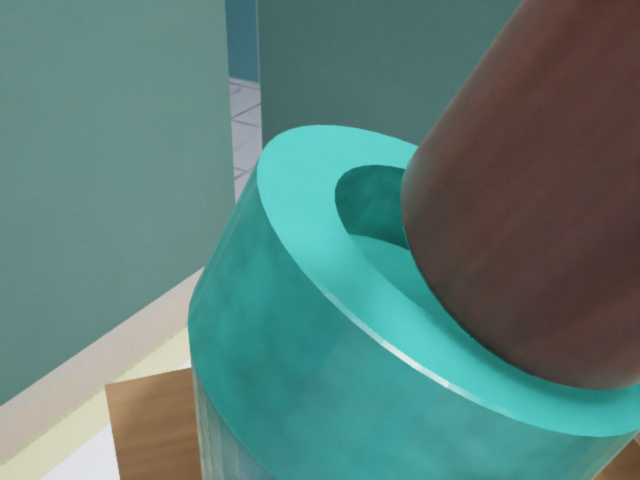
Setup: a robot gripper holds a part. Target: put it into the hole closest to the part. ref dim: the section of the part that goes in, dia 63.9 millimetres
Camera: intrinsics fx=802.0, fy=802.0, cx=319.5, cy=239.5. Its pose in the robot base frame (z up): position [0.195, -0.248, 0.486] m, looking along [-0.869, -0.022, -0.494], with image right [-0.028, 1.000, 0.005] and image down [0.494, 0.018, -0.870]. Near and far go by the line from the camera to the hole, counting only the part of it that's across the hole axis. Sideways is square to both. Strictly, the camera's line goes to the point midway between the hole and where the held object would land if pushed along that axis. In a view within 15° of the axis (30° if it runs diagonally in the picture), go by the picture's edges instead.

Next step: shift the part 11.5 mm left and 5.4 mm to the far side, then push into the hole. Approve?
No. Swing the part's tail end 6 deg left and 16 deg to the far side, pivoting on its leading end. Then make that move, and push it straight in.
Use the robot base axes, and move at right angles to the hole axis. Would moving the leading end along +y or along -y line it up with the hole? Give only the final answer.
-y
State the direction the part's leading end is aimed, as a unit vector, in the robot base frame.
[-0.32, -0.39, -0.86]
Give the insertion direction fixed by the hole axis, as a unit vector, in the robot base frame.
[-0.03, -0.43, -0.90]
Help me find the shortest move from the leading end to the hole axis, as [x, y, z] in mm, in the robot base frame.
[-9.7, -7.2, 3.8]
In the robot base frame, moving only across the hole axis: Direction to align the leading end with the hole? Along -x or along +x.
-x
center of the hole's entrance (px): (466, 253)
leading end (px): (532, 255)
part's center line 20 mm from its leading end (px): (593, 194)
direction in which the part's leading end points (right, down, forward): [-0.39, 0.59, 0.71]
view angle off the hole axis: 66 deg
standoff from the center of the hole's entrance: 10.3 mm
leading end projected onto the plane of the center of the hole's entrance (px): (504, 292)
